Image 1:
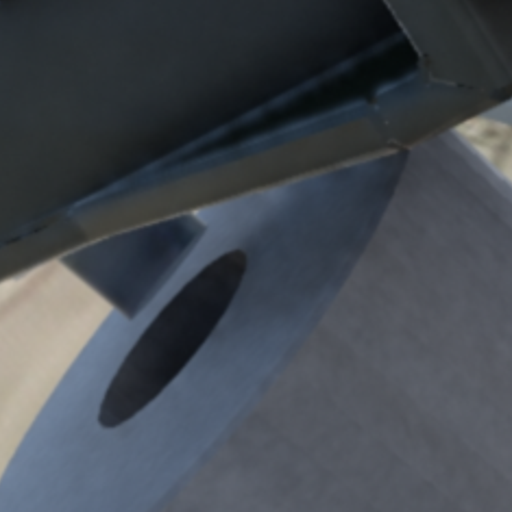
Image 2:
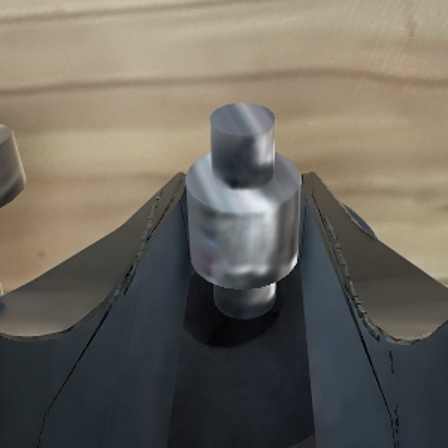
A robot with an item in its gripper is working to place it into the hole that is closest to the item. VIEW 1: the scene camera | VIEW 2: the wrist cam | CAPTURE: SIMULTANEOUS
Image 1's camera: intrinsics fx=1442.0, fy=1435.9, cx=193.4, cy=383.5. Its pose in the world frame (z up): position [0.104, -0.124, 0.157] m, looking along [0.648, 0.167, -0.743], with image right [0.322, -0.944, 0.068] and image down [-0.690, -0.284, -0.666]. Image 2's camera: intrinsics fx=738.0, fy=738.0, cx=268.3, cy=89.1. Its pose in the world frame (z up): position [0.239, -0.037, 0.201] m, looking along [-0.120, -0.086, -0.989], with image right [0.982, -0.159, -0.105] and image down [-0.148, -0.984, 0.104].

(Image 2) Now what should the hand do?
Tilt the item's tail end 14.0° left and 7.1° closer to the camera, pivoting on its leading end. Move the item 0.0027 m left and 0.0044 m farther from the camera. Then slide it straight in.
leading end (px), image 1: (169, 273)
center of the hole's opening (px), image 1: (171, 337)
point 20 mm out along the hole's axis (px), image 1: (21, 217)
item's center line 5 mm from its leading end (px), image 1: (132, 242)
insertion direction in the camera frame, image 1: [0.75, 0.60, 0.27]
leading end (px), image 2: (244, 296)
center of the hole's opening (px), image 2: (231, 298)
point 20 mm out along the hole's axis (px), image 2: (209, 239)
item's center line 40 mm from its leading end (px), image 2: (242, 133)
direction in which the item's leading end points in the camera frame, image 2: [0.00, 0.88, 0.47]
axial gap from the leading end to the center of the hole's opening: 0.0045 m
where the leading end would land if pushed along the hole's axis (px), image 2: (249, 308)
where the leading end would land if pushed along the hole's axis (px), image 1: (201, 299)
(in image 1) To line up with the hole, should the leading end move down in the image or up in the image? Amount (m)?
down, 0.0051 m
